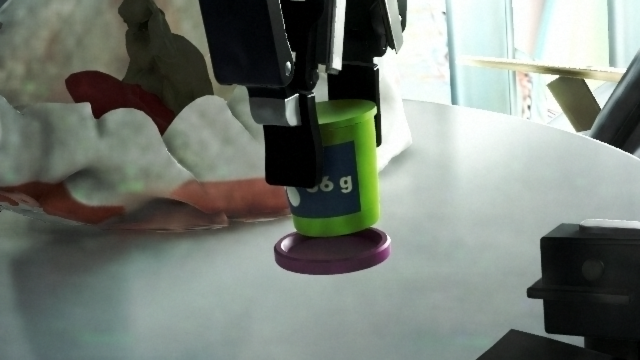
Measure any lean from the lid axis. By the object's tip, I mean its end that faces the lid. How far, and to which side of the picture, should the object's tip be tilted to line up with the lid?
4° to the left
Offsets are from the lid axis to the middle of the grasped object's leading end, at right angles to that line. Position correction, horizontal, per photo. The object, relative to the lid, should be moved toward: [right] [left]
Left
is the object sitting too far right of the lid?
yes
